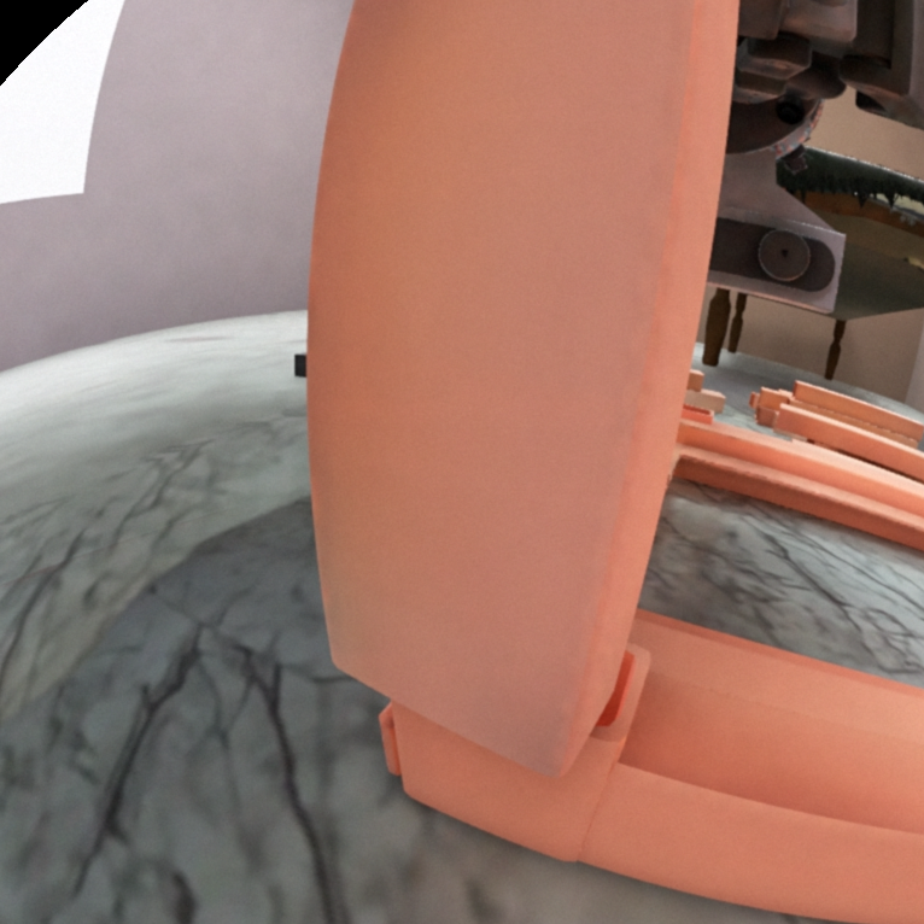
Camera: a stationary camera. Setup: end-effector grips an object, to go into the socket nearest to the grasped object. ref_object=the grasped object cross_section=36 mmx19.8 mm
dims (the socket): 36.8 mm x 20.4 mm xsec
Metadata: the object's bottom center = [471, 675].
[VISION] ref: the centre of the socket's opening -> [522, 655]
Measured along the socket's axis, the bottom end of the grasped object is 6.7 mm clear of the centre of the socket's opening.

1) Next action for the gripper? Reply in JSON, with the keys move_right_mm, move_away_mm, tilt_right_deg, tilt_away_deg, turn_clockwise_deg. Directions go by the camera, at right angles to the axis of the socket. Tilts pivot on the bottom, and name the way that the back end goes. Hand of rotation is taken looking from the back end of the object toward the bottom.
{"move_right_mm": 7.4, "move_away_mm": 12.9, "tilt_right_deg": 0, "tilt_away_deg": -1, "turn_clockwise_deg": -5}
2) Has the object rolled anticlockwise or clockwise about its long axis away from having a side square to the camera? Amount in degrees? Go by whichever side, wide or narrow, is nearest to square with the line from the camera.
Clockwise, 31°
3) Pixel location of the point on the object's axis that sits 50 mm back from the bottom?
[503, 273]
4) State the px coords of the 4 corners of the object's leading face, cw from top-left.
[327, 661], [412, 599], [618, 683], [561, 782]
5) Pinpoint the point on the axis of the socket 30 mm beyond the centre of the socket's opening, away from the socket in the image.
[543, 485]
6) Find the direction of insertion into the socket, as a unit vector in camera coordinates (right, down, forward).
[-0.12, 0.86, 0.49]
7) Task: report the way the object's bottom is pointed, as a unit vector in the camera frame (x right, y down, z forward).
[-0.12, 0.87, 0.48]
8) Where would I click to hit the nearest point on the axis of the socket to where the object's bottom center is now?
[526, 624]
